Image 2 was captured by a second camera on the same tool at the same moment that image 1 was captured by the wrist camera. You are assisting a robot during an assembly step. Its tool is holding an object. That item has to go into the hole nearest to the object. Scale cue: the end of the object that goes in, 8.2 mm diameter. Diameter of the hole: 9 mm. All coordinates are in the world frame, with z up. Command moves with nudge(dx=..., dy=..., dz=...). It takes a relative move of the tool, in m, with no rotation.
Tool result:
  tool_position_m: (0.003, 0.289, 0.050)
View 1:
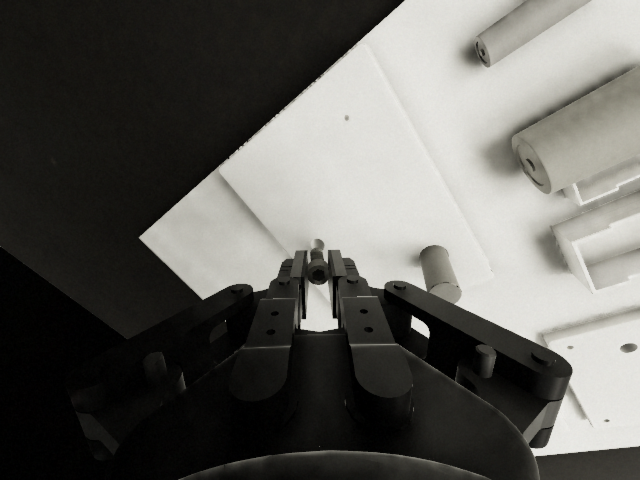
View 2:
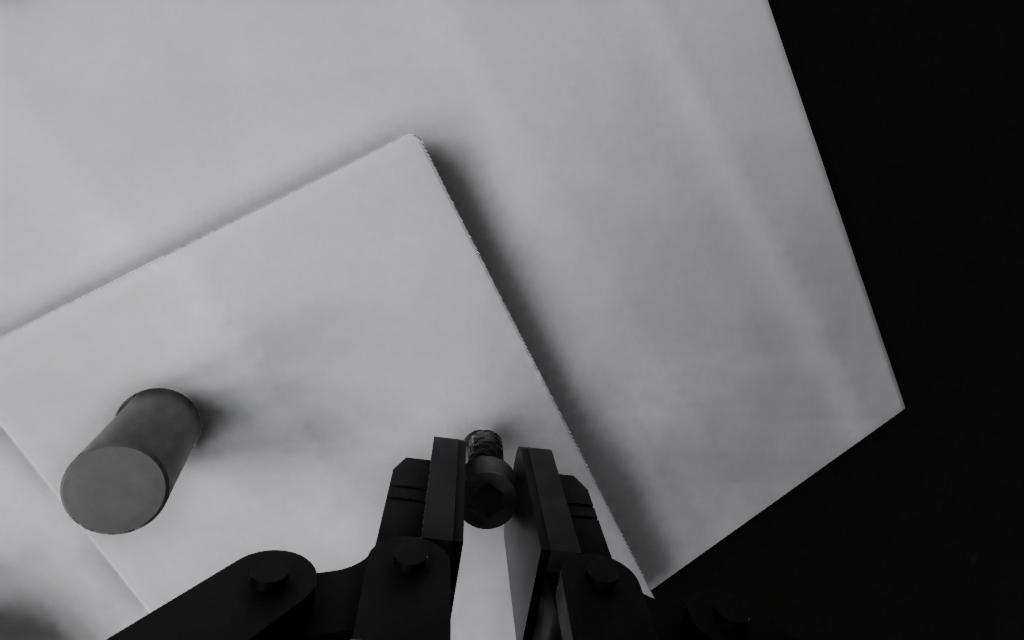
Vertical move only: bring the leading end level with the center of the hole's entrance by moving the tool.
nudge(dx=0.000, dy=0.000, dz=-0.006)
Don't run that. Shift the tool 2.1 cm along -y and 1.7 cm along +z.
nudge(dx=0.000, dy=-0.021, dz=0.017)
